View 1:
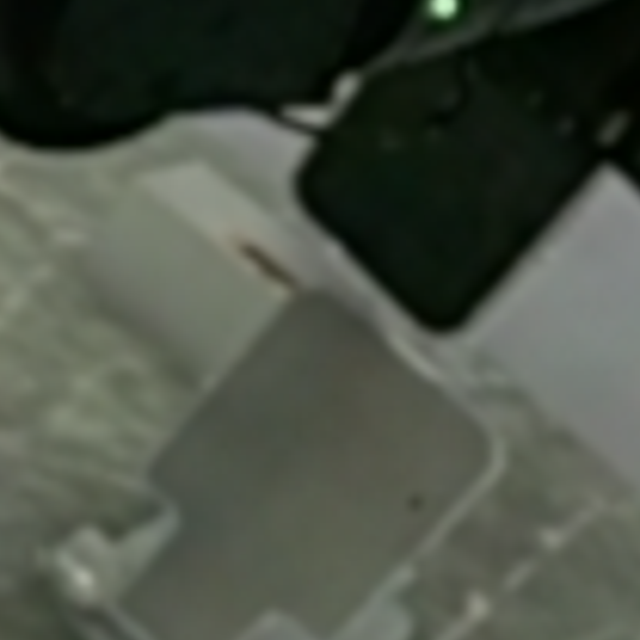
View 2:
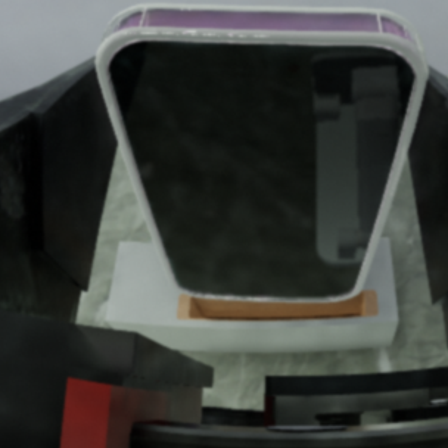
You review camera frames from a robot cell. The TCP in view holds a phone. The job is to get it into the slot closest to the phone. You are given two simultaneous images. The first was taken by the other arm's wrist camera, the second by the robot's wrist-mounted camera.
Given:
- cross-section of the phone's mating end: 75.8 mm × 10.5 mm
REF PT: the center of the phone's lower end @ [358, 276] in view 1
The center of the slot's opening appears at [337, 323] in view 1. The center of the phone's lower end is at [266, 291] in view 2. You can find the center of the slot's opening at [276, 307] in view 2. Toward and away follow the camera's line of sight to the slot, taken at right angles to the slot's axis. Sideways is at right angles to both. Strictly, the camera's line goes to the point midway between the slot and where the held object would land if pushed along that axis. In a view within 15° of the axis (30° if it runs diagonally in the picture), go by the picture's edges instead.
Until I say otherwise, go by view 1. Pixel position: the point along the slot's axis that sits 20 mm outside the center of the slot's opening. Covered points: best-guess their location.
[370, 273]
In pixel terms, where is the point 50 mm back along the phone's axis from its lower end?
[456, 156]
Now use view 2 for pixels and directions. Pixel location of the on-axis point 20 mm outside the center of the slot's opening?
[272, 291]
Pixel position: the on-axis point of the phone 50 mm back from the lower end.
[264, 240]
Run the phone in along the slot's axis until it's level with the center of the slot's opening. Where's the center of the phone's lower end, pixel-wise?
[269, 303]
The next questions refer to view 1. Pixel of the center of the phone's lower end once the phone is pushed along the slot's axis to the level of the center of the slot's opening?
[332, 316]
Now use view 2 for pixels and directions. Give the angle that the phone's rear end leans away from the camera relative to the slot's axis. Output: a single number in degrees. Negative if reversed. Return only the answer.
-1
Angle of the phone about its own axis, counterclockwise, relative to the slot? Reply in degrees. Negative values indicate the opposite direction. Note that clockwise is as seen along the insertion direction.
-1
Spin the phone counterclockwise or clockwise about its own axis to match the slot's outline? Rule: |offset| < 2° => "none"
none
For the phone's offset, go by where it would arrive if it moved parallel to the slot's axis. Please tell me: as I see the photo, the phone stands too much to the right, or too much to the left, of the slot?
Too much to the left
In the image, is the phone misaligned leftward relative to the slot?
Yes
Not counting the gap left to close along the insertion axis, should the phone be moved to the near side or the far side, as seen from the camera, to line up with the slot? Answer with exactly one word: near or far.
near
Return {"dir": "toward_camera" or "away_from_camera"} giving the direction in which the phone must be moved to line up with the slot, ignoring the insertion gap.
{"dir": "toward_camera"}
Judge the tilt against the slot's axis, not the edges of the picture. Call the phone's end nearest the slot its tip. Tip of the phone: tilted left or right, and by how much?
Left by 5°
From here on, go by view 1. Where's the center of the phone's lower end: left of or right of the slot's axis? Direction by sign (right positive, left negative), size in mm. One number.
-2.3
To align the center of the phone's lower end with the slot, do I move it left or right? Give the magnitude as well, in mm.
Right, 2.3 mm
